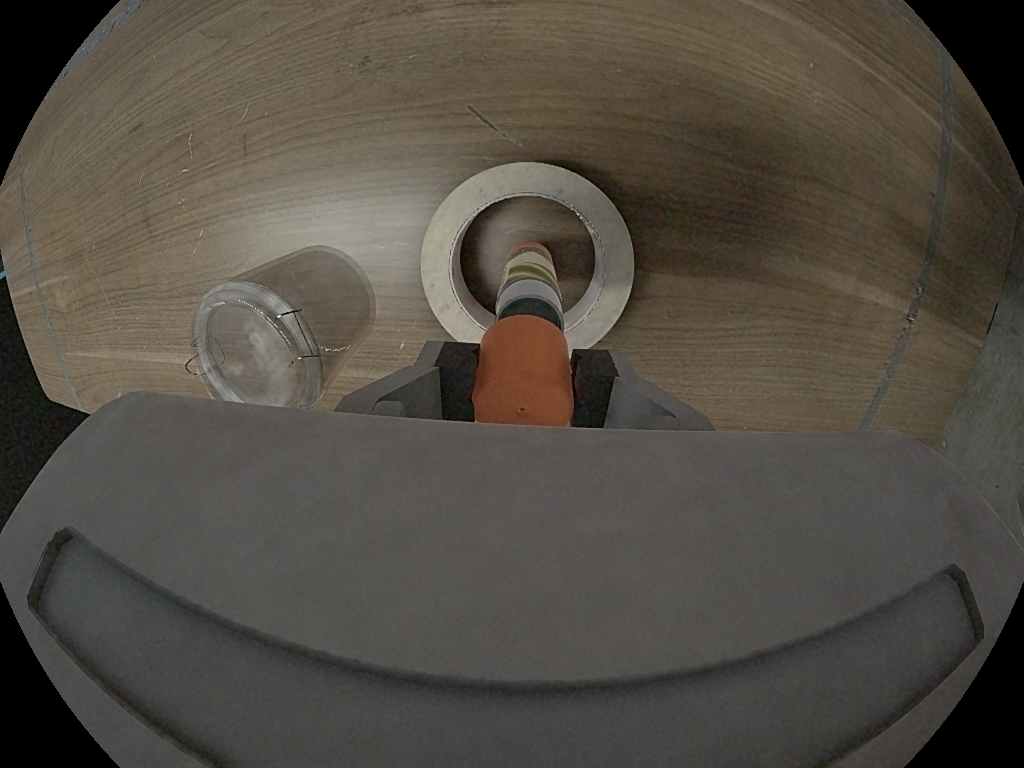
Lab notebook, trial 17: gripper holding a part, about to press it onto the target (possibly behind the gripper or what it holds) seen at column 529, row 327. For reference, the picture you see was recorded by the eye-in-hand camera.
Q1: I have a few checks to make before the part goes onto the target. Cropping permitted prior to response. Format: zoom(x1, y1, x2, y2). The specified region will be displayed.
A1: zoom(420, 230, 640, 450)
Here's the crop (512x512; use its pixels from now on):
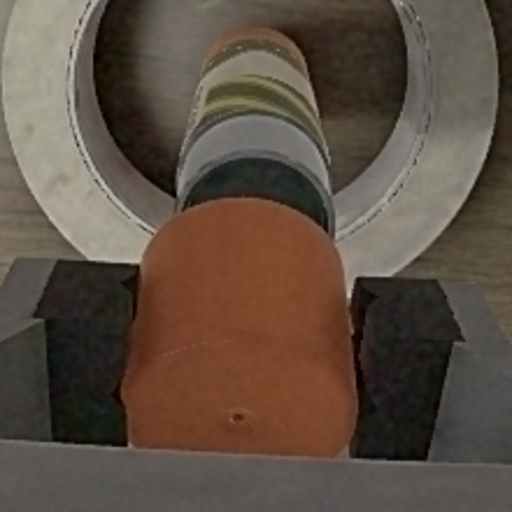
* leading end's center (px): [241, 282]
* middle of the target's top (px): [254, 227]
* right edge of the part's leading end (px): [344, 285]
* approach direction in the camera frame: [0.04, -0.52, 0.85]
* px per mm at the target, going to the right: 6.8
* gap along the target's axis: 18.9 mm
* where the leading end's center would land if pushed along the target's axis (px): [243, 225]
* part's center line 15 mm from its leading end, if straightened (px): [239, 341]
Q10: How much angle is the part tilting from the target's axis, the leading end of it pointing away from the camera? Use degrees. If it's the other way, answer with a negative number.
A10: -12
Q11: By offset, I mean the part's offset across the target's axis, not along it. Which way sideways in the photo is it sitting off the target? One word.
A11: left
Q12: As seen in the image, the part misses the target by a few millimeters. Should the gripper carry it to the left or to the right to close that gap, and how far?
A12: To the right, 1.5 mm
